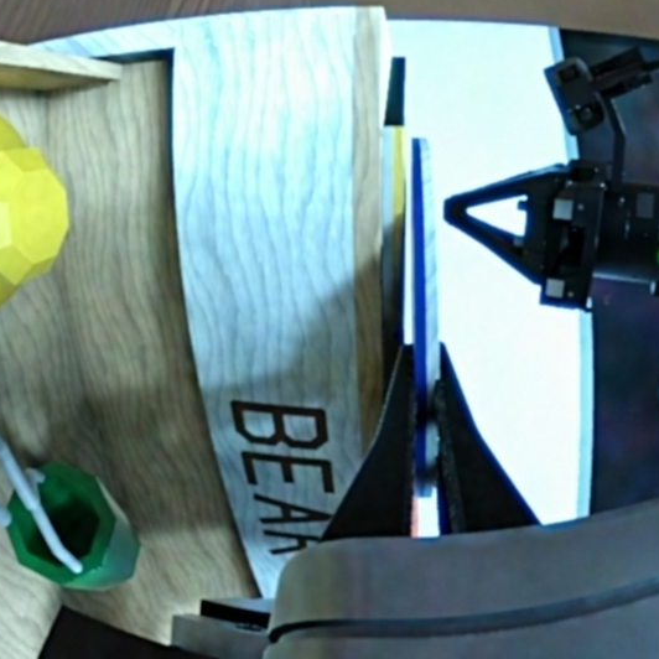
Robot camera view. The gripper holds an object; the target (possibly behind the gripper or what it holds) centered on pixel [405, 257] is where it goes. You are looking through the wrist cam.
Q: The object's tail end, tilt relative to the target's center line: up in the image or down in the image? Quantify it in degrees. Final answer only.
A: Up, 1 degree

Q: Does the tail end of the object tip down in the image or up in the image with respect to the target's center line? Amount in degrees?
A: Up, 1 degree
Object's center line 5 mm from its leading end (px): (424, 317)
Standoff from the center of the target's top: 3 mm
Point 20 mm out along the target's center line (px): (451, 257)

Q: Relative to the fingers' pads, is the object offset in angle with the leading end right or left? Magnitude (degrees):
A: Left, 90 degrees
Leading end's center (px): (411, 317)
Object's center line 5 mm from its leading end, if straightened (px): (424, 317)
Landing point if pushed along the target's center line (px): (404, 317)
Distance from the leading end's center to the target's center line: 30 mm
